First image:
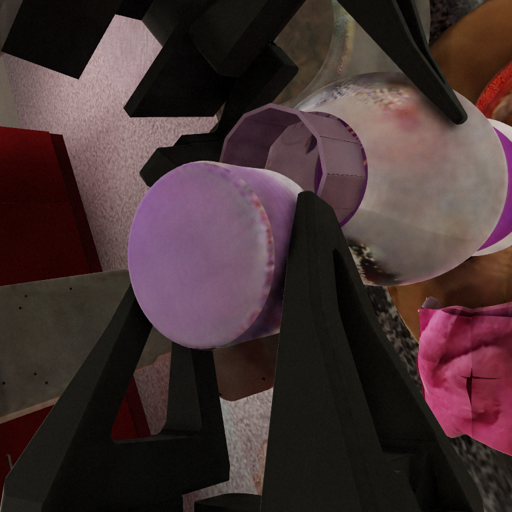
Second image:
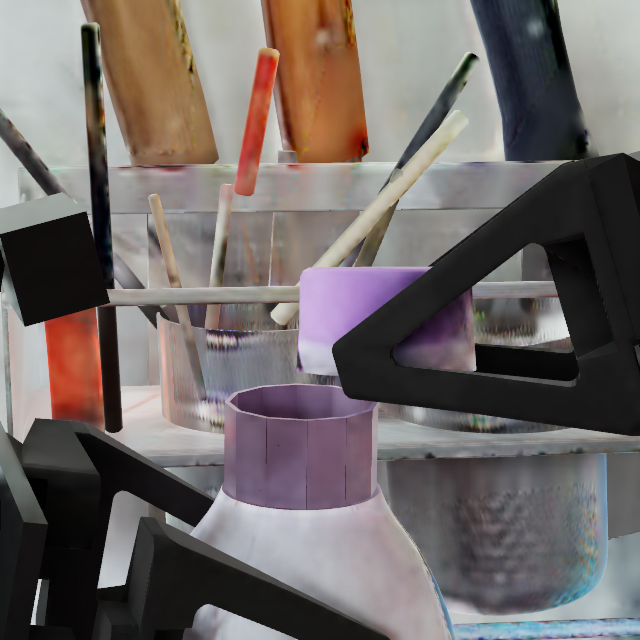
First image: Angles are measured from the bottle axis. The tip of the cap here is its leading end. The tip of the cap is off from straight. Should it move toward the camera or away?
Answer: toward
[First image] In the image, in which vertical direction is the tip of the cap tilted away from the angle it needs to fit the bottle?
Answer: Down
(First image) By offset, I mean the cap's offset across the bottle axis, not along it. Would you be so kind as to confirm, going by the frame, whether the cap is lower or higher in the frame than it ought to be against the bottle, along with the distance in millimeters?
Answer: Lower, 24 mm
